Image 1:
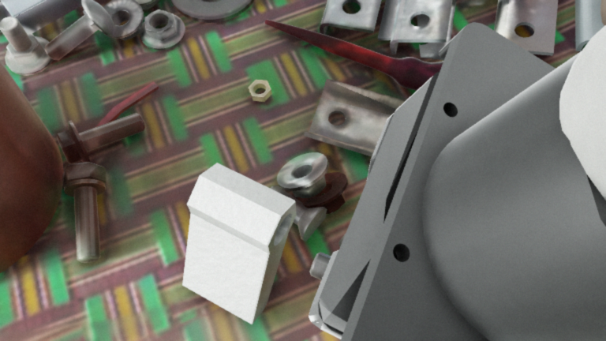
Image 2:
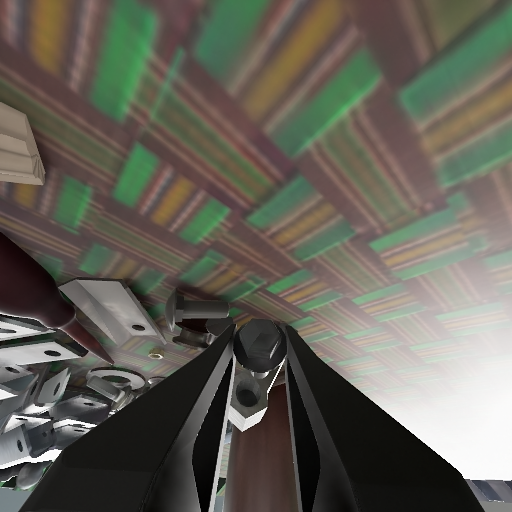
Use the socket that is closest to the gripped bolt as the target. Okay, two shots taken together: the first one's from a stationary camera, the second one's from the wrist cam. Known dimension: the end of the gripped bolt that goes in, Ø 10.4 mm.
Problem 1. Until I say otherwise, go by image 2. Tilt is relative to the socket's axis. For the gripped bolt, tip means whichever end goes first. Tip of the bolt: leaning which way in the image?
Right
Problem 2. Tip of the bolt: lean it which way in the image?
Left
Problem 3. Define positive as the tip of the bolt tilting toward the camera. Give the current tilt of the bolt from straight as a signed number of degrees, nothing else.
2
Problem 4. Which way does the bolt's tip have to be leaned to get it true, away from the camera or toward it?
Away
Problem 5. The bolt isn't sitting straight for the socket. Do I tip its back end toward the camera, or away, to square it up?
Toward
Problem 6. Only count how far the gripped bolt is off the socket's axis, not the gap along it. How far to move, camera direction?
8 mm toward the camera.
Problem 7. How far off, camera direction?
8 mm too far from the camera.
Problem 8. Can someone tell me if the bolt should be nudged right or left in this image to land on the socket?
It should be nudged left.
